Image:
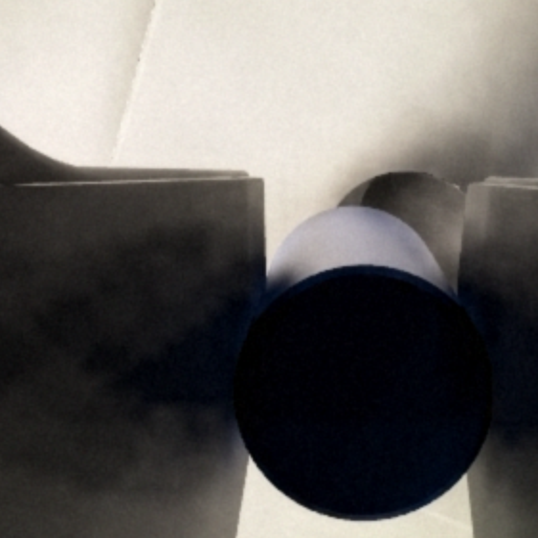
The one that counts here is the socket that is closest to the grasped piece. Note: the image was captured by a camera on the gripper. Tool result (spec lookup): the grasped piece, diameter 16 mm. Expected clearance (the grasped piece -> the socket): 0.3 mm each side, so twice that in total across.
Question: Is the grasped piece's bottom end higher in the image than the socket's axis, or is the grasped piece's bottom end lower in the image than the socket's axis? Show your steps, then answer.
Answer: Leading end at x=352, y=292, socket at x=408, y=260
Gap along the axis ≈ 4.4 mm
Pushed straight in, it lands at x=364, y=281
Its miss has a component of 23.3 px toward the bottom of the picture
Scale that way ≈ 10.29 px/mm
Offset = 23.3 / 10.29 = 2.3 mm
So: lower
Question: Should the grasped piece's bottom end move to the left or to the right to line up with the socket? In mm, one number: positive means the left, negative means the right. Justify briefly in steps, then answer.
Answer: Leading end at x=352, y=292, socket at x=408, y=260
Gap along the axis ≈ 4.4 mm
Pushed straight in, it lands at x=364, y=281
Its miss has a component of 44.5 px to the left
Scale that way ≈ 10.33 px/mm
Offset = 44.5 / 10.33 = 4.3 mm
So: -4.3
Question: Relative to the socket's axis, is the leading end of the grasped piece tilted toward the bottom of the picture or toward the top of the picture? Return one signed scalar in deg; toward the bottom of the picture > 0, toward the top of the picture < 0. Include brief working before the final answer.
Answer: Leading end at x=352, y=292
30 mm back along its center line: x=358, y=345
If it were straight, that would be at x=256, y=385
The difference has a component of 43.8 px toward the top of the picture
At about 13.0 px/mm, that's 43.8 / 13.0 = 3.4 mm
Its back end leans asin(3.4 / 30) = 7° that way, so its leading end points toward the bottom of the picture
So: 7
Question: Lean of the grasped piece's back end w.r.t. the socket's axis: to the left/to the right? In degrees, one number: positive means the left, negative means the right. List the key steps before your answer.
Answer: Leading end at x=352, y=292
30 mm back along its center line: x=358, y=345
If it were straight, that would be at x=256, y=385
The difference has a component of 98.6 px to the right
At about 13.08 px/mm, that's 98.6 / 13.08 = 7.5 mm
Its back end leans asin(7.5 / 30) = 14° that way, so its leading end points to the left
So: -14
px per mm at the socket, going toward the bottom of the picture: 10.4
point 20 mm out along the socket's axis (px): x=358, y=312
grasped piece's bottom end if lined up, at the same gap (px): x=398, y=270
